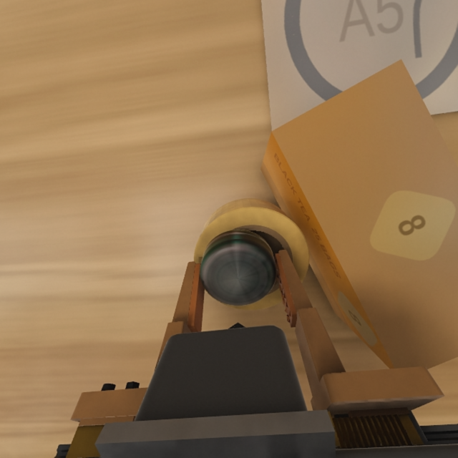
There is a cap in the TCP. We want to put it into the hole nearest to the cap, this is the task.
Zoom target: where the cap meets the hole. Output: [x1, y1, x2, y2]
[170, 180, 330, 340]
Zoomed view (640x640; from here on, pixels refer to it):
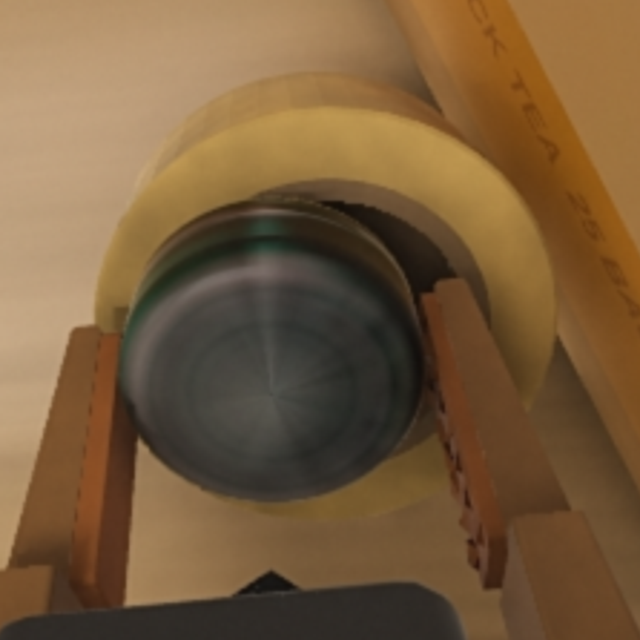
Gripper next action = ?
Tilt the cap's back end 4° to the near side, pivoting on its leading end. Move the cap 7.8 mm right and 5.5 mm to the far side. Then push it straight in.
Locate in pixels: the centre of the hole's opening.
(324, 335)
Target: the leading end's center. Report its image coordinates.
(271, 324)
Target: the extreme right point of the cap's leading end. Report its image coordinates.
(412, 310)
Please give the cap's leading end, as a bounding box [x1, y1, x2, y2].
[131, 195, 413, 436]
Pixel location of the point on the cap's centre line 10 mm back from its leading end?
(272, 364)
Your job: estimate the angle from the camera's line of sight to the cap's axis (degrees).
33
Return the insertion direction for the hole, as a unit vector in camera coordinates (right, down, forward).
[0.02, -0.33, 0.94]
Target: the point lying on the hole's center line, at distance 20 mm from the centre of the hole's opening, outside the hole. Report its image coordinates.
(338, 410)
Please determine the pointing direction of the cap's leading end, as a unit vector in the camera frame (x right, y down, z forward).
[0.02, -0.40, 0.92]
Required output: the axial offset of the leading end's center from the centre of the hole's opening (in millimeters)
4.9
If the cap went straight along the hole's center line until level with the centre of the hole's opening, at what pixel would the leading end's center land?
(270, 309)
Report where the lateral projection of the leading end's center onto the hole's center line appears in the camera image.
(327, 351)
